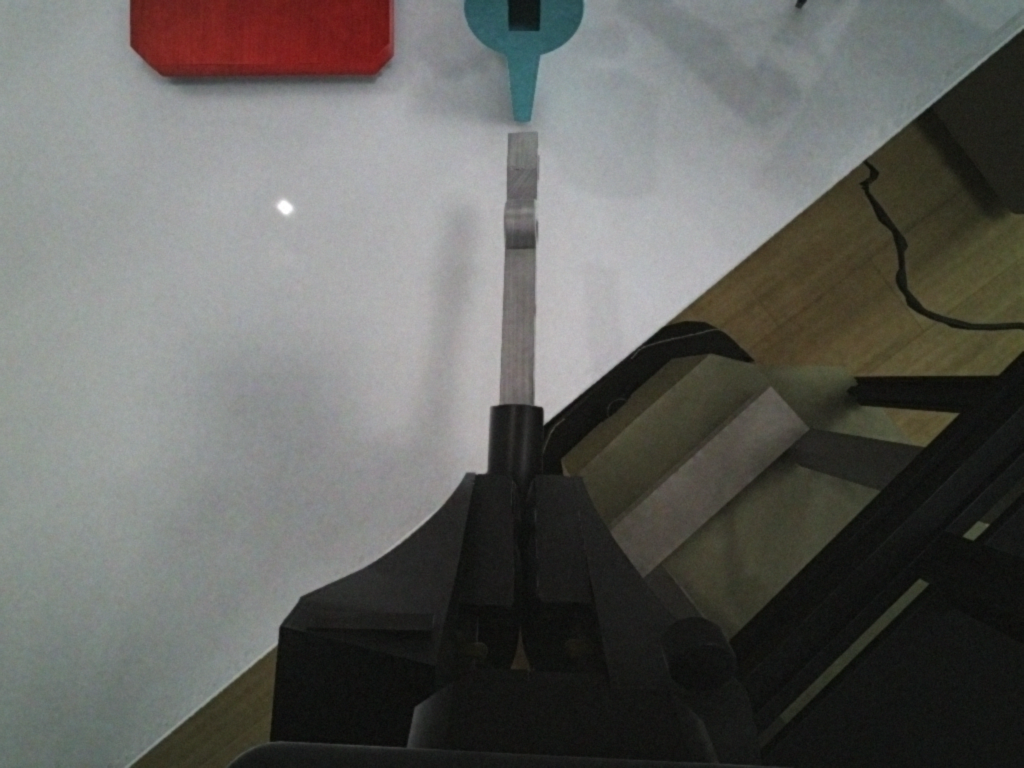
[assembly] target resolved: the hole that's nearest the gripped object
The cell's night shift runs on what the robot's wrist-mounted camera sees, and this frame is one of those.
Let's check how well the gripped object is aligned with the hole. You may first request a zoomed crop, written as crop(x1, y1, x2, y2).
crop(370, 0, 720, 350)
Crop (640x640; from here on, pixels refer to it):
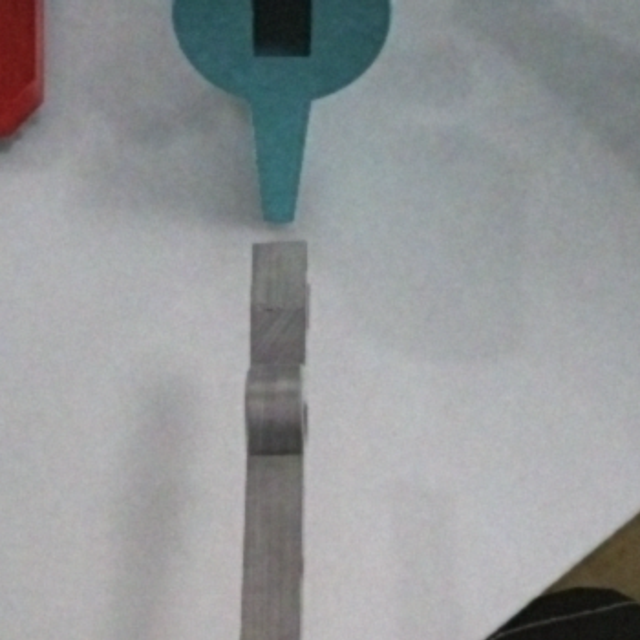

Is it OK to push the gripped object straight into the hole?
Not yet. Swing the gripped object's back end 13° to the far side, pivoting on its leading end. Turn it 6° clockwise, as seen from its back end. Move the gripped object 0.9 mm left and 5.7 mm to the near side. Then push it straight in.

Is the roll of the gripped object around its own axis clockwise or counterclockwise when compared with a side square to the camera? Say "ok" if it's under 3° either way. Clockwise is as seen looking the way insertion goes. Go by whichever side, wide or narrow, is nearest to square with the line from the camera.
Counterclockwise
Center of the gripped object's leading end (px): (282, 266)
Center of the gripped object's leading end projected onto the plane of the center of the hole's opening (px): (286, 51)
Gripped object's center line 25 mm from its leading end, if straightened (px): (280, 396)
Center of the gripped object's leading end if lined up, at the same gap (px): (278, 250)
